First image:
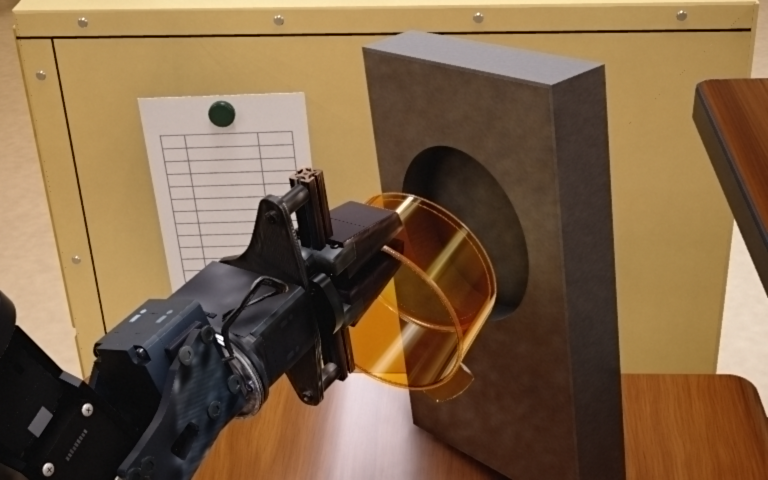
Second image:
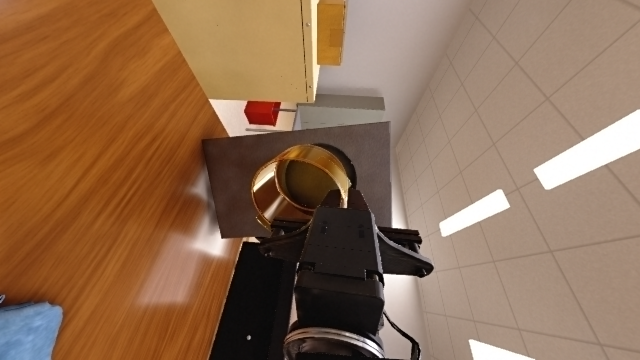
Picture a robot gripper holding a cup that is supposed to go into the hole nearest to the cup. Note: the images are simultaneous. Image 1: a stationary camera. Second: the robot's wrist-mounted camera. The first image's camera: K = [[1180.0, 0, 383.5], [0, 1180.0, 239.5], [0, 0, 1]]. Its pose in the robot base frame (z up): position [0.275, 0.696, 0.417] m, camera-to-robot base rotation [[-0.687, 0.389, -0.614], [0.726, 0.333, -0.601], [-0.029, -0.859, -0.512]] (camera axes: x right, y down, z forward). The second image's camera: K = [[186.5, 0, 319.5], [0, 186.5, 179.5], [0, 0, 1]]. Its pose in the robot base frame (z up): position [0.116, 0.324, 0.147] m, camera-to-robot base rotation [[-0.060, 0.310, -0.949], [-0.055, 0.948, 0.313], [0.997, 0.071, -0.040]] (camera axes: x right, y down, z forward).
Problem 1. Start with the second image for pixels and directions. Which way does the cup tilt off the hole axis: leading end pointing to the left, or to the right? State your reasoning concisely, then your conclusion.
Leading end at [309, 180]
30 mm back along its center line: [301, 196]
If it were straight, that would be at [306, 187]
The difference has a component of 5.7 px to the left
At about 1.12 px/mm, that's 5.7 / 1.12 = 5.1 mm
Its tail end leans asin(5.1 / 30) = 10° that way, so its leading end points to the right
Answer: Right

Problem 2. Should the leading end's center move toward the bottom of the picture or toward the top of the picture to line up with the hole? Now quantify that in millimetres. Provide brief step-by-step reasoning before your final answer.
Leading end at [309, 180], hole at [318, 181]
Gap along the axis ≈ 21.2 mm
Pushed straight in, it lands at [311, 177]
Its miss has a component of 4.4 px toward the top of the picture
Scale that way ≈ 0.86 px/mm
Offset = 4.4 / 0.86 = 5.1 mm
Answer: 5.1 mm down

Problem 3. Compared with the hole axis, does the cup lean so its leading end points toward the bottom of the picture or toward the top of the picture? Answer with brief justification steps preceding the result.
Leading end at [309, 180]
30 mm back along its center line: [301, 196]
If it were straight, that would be at [306, 187]
The difference has a component of 10.4 px toward the bottom of the picture
At about 1.09 px/mm, that's 10.4 / 1.09 = 9.5 mm
Its tail end leans asin(9.5 / 30) = 18° that way, so its leading end points toward the top of the picture
Answer: Up

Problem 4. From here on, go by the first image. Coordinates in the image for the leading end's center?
[421, 262]

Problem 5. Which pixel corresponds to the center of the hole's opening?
[461, 234]

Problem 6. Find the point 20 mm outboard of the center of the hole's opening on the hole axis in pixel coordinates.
[429, 249]

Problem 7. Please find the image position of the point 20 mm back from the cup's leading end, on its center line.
[399, 288]

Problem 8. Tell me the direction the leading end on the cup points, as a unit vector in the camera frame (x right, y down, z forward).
[0.51, -0.57, 0.64]

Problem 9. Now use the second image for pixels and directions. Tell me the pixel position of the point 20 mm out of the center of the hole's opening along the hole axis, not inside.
[317, 185]

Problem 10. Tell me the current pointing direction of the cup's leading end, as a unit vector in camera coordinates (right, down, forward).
[0.22, -0.49, 0.85]

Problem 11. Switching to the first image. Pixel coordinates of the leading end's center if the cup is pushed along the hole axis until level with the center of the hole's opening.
[455, 246]

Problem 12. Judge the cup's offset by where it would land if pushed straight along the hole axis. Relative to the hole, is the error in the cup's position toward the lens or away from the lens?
Away from the lens

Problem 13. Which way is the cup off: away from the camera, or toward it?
away
